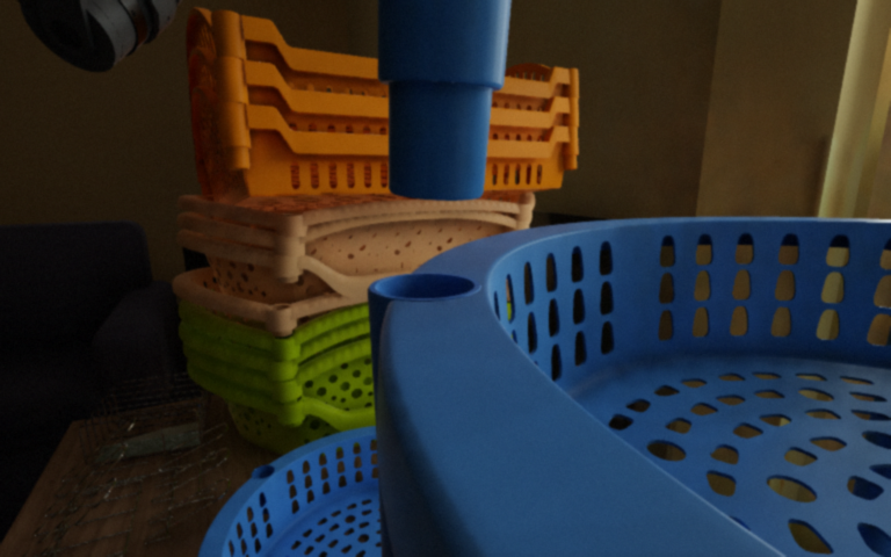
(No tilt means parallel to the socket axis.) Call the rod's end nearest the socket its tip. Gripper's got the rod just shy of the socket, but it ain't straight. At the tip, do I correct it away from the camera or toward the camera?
Toward
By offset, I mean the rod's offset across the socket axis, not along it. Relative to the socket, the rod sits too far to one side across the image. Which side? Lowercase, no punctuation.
right
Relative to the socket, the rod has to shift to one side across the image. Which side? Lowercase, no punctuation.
left
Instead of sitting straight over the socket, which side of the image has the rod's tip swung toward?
Left
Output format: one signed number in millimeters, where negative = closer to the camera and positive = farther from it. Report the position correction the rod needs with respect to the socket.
4.8
